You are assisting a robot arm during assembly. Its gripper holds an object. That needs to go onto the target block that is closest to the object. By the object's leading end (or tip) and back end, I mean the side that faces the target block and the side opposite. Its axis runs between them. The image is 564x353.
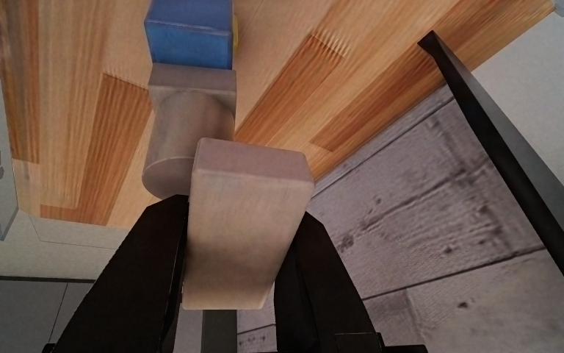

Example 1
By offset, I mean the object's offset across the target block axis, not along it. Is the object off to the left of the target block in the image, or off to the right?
It's off to the right.
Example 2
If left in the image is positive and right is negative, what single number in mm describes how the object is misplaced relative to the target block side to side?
-15 mm
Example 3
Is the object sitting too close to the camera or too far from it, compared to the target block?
Too far
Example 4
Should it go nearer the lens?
Yes
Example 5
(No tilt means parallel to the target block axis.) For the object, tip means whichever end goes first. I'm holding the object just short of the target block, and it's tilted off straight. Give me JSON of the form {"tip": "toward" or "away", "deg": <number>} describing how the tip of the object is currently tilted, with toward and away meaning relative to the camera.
{"tip": "away", "deg": 16}
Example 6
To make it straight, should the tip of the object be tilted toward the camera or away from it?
The tip should be tilted 16° toward the camera.
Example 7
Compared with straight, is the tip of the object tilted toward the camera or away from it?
The tip is tilted 16° away from the camera.
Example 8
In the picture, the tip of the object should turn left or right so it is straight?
left
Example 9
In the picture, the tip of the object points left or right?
right
